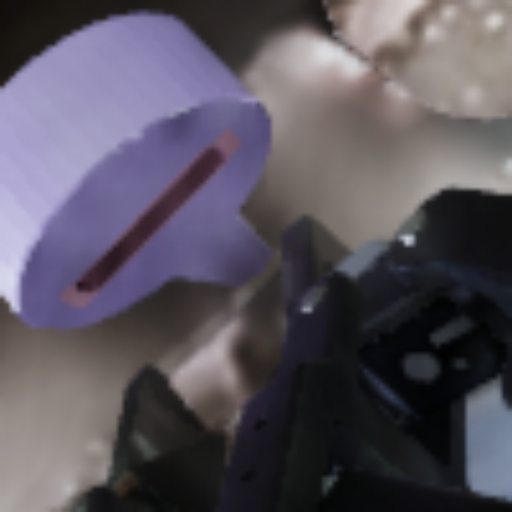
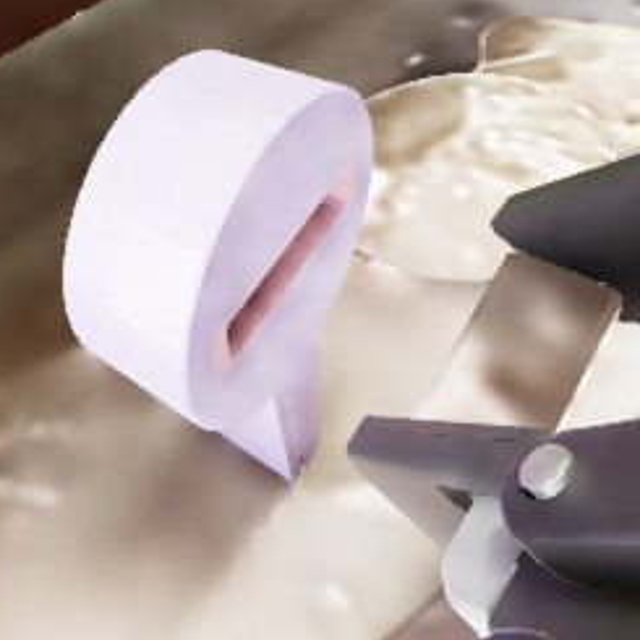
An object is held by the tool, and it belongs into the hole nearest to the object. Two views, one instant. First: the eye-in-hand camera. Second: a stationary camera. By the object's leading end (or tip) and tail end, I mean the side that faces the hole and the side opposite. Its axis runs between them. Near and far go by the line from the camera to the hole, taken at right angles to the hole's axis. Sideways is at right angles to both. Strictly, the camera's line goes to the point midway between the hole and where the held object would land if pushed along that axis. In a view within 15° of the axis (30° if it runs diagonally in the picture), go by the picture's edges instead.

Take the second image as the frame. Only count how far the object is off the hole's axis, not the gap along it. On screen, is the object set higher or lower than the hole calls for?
lower
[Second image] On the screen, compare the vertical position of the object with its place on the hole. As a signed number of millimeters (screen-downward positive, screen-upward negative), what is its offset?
+2 mm
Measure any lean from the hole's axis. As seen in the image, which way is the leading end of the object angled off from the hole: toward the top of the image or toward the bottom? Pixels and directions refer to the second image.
top
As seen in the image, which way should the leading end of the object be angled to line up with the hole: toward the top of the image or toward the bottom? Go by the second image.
bottom
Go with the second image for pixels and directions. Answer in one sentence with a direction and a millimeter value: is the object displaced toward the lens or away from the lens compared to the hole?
It is displaced 3 mm away from the lens.
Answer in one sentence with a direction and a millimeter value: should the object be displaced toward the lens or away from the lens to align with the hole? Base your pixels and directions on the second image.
It should be displaced 3 mm toward the lens.
